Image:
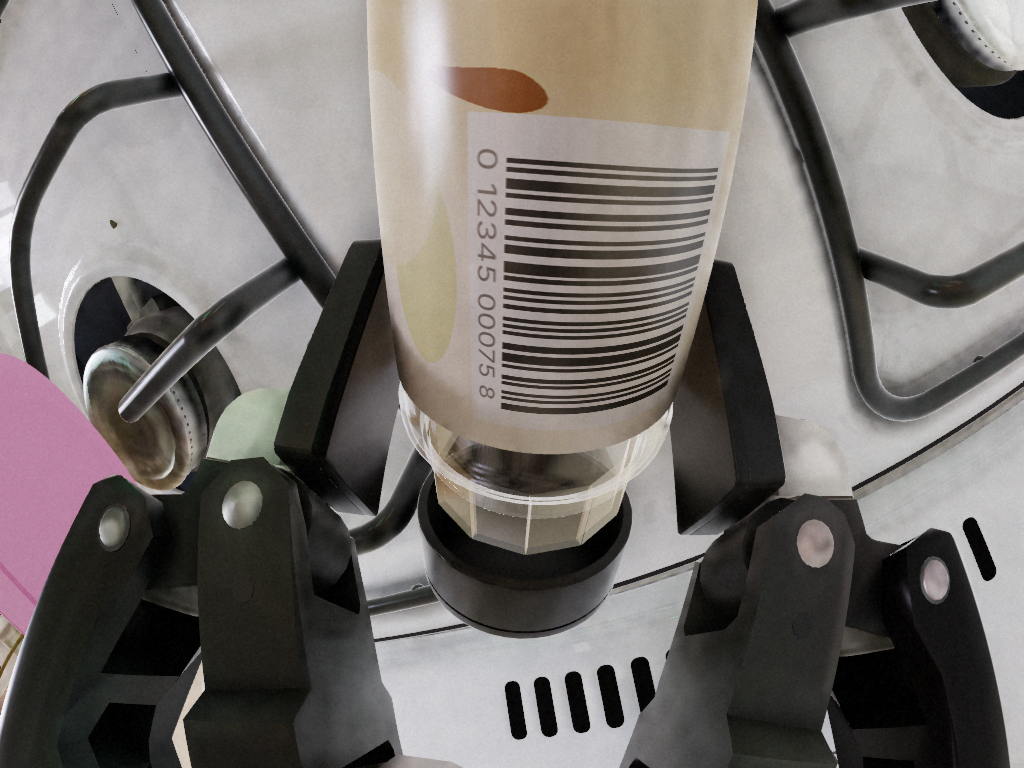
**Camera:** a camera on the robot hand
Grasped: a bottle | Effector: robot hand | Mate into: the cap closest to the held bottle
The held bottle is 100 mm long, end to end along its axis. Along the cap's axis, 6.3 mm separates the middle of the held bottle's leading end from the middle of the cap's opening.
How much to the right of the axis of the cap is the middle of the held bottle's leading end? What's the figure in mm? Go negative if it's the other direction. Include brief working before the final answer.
Leading end at (529, 471), cap at (526, 500)
Gap along the axis ≈ 6.3 mm
Pushed straight in, it lands at (527, 494)
Its miss has a component of 0.9 px right
Scale that way ≈ 4.91 px/mm
Offset = 0.9 / 4.91 = 0.2 mm
=> 0.2
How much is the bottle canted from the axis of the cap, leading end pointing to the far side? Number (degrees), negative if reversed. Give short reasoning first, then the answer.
If it were straight, the bottle would be seen about 49° from end-on
It's seen about 41° from end-on
Its back end leans 49 - 41 = 8° to the near side, so its leading end points to the far side
=> 8
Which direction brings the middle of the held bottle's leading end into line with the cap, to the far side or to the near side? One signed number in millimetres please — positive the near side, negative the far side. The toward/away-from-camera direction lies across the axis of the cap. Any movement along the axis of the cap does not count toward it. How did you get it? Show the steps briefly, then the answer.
Leading end at (529, 471), cap at (526, 500)
Gap along the axis ≈ 6.3 mm
Pushed straight in, it lands at (527, 494)
Its miss has a component of 6.4 px to the far side
Scale that way ≈ 3.37 px/mm
Offset = 6.4 / 3.37 = 1.9 mm
=> 1.9
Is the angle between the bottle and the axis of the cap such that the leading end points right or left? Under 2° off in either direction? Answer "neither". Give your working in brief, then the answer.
Leading end at (529, 471)
50 mm back along its center line: (549, 221)
If it were straight, that would be at (550, 209)
The difference has a component of 0.8 px left
At about 7.09 px/mm, that's 0.8 / 7.09 = 0.1 mm
Its back end leans asin(0.1 / 50) = 0° that way
=> neither
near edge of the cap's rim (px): (518, 580)
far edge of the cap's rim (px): (531, 441)
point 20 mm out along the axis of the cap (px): (533, 419)
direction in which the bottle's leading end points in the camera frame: [-0.03, 0.78, 0.63]
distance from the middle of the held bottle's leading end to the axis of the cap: 1.9 mm
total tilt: 9°
